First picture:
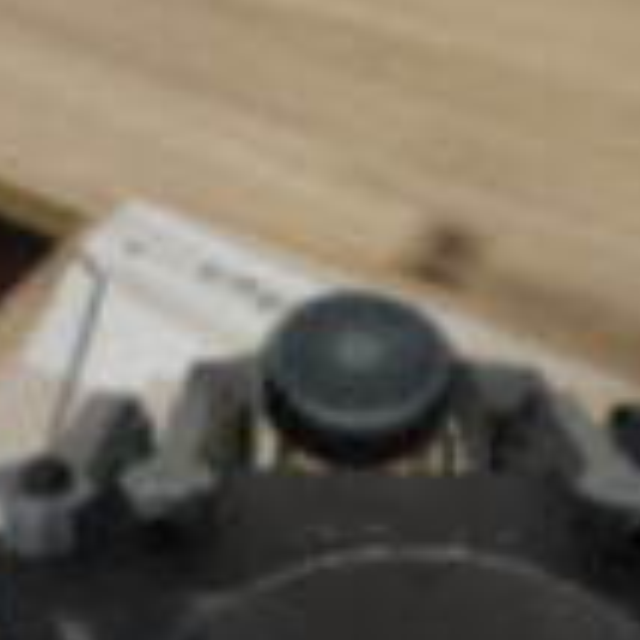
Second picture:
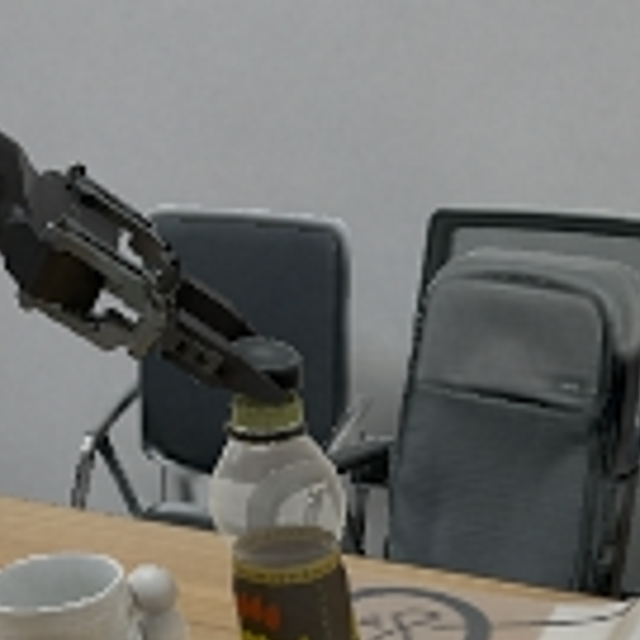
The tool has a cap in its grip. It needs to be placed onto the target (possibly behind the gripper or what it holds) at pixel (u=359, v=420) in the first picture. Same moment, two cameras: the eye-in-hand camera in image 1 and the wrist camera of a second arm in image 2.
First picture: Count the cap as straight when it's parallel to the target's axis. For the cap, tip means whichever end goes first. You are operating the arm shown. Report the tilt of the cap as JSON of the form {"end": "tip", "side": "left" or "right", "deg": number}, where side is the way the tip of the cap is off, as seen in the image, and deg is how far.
{"end": "tip", "side": "left", "deg": 8.4}
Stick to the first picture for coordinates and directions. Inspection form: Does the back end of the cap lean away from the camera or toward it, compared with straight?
The back end leans 5.6° away from the camera.
